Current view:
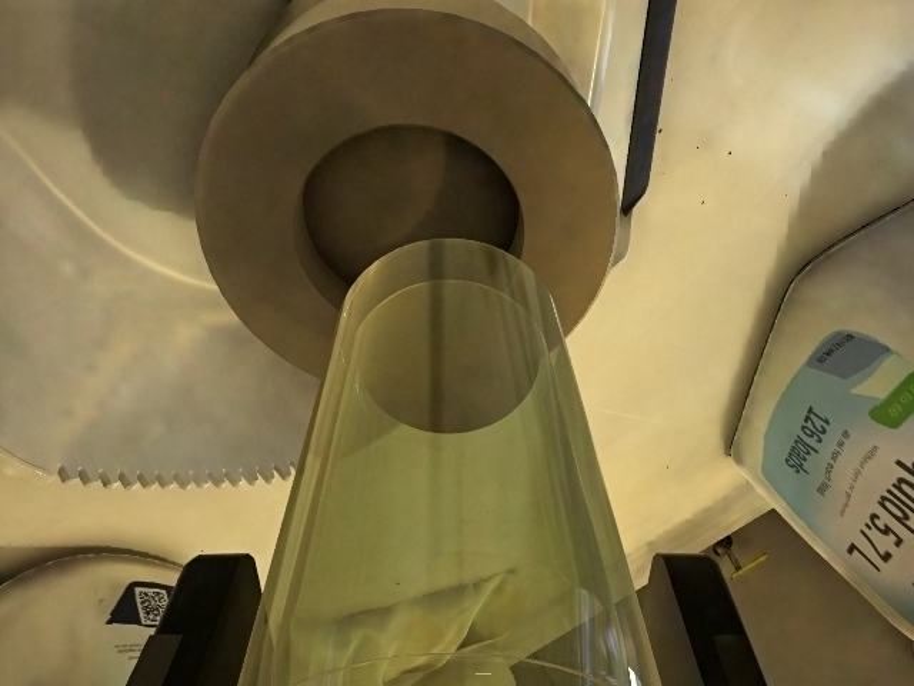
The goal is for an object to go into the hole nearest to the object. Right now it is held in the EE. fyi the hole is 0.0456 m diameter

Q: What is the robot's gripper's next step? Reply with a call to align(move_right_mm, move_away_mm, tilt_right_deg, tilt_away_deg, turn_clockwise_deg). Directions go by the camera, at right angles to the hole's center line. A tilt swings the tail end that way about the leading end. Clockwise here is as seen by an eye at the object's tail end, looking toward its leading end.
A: align(-8.6, -17.0, 0, 4, 0)

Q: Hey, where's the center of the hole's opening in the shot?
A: (409, 238)

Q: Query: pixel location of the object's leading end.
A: (448, 337)

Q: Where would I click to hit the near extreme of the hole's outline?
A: (411, 123)

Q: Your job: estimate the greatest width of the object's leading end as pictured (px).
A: 218

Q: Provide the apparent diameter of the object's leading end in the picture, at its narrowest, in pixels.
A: 188

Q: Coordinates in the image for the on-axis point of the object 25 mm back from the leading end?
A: (448, 412)

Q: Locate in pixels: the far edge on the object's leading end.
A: (443, 423)

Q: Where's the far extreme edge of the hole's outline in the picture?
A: (407, 334)

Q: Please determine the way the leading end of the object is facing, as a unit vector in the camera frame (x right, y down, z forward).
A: [-0.01, -0.52, 0.85]

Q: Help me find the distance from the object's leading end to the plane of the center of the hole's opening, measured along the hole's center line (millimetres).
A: 9.0

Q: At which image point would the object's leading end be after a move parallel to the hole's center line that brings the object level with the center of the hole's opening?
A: (448, 313)

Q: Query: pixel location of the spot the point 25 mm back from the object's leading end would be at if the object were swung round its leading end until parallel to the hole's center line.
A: (449, 419)
